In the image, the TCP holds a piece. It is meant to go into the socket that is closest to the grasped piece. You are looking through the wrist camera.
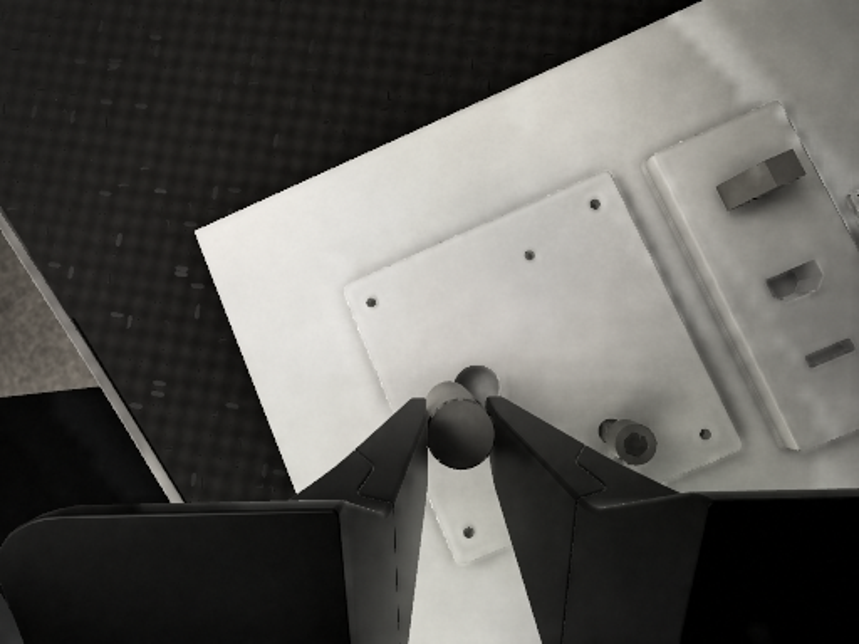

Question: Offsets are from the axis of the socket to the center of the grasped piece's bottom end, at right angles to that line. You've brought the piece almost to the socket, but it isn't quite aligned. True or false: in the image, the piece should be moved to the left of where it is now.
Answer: False
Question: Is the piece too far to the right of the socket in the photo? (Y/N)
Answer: N
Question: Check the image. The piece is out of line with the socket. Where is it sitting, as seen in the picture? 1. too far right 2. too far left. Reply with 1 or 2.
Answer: 2
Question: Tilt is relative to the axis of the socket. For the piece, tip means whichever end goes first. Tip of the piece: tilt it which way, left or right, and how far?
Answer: 4° to the right
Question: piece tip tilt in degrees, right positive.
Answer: -4
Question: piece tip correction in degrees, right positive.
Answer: 4
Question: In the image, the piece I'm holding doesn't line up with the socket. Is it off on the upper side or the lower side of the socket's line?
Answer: lower
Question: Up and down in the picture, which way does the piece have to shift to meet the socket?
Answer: Up
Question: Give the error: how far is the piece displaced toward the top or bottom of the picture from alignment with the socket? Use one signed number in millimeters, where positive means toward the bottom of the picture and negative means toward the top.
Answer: +4.6 mm
